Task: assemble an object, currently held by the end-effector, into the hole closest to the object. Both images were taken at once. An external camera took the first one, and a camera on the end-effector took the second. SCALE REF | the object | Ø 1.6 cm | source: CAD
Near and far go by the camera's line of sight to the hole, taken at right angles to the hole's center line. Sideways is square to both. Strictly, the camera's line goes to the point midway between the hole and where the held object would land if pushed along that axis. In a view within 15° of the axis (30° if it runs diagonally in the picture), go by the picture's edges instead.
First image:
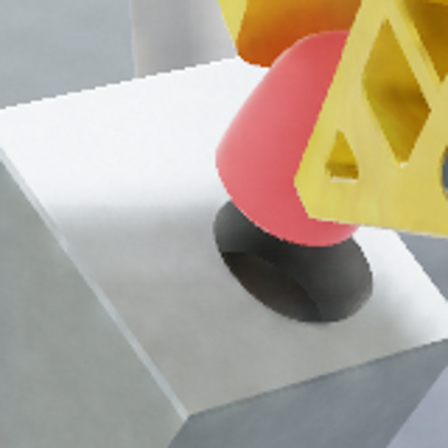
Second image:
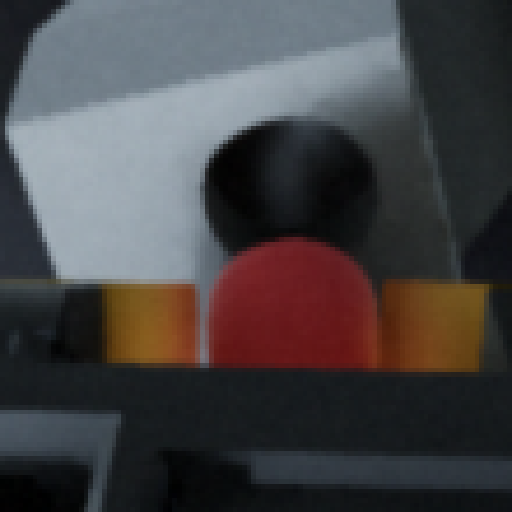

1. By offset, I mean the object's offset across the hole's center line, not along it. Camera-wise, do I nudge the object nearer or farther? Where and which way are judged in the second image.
nearer

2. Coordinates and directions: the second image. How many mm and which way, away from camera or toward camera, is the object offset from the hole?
6 mm away from the camera.
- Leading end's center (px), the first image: (287, 186)
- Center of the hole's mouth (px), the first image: (294, 255)
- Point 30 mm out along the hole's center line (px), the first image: (427, 58)
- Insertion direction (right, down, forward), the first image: [-0.45, 0.60, 0.66]
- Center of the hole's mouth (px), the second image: (290, 197)
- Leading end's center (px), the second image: (292, 310)
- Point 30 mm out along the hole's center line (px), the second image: (293, 361)
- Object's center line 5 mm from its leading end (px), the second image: (292, 337)
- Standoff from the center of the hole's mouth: 11 mm
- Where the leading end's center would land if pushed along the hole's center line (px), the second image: (291, 254)
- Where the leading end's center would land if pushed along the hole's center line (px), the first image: (241, 257)
